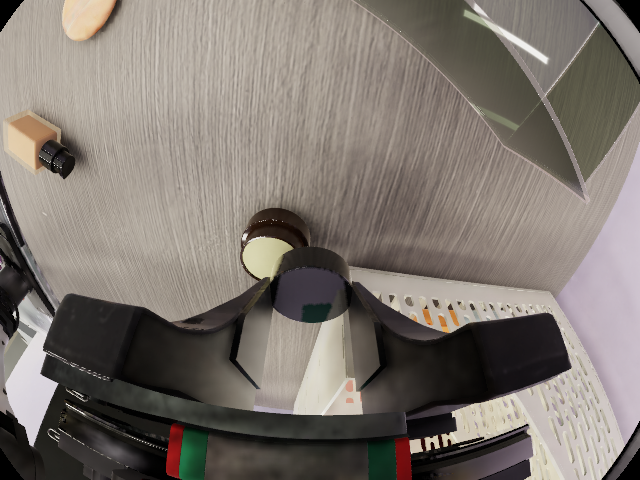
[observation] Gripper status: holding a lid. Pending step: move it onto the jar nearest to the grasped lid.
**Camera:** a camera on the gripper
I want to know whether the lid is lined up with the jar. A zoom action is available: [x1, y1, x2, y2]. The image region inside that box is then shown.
[160, 130, 400, 370]
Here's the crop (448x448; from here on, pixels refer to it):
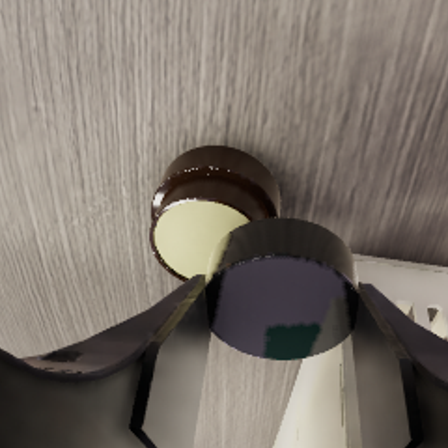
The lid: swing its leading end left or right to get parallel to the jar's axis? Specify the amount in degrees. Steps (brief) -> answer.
Leading end at [282, 275]
10 mm back along its center line: [281, 299]
If it were straight, that would be at [280, 299]
The difference has a component of 0.7 px right
At about 3.46 px/mm, that's 0.7 / 3.46 = 0.2 mm
Its tail end leans asin(0.2 / 10) = 1° that way, so its leading end points left
So: right, 1°
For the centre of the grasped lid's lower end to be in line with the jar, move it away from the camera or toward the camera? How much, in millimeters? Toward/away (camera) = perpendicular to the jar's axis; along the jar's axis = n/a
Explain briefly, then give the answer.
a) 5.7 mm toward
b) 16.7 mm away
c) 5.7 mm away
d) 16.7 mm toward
Leading end at [282, 275], jar at [207, 247]
Gap along the axis ≈ 13.5 mm
Pushed straight on, it lands at [284, 246]
Its miss has a component of 13.1 px toward the camera
Scale that way ≈ 2.31 px/mm
Offset = 13.1 / 2.31 = 5.7 mm
So: c
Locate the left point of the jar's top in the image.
[148, 236]
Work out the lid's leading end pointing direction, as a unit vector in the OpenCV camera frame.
[0.00, -0.59, 0.81]
